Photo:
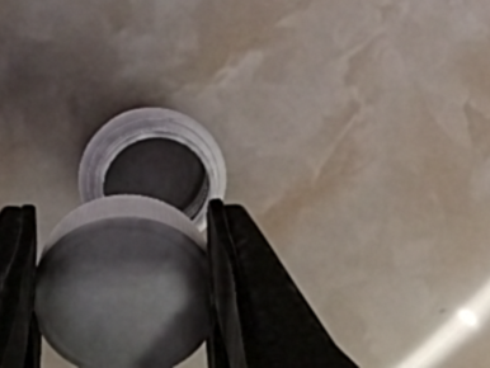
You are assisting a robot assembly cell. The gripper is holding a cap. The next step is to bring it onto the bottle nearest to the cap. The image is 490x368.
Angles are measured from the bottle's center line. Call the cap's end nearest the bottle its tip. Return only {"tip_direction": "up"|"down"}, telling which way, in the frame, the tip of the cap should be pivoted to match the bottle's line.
{"tip_direction": "down"}

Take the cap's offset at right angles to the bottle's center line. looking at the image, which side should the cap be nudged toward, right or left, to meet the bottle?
right

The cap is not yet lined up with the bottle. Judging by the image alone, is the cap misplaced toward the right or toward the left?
Toward the left

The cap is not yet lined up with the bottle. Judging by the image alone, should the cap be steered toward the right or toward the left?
Toward the right

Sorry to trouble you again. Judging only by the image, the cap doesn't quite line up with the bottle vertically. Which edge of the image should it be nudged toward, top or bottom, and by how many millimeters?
Top, 11.8 mm
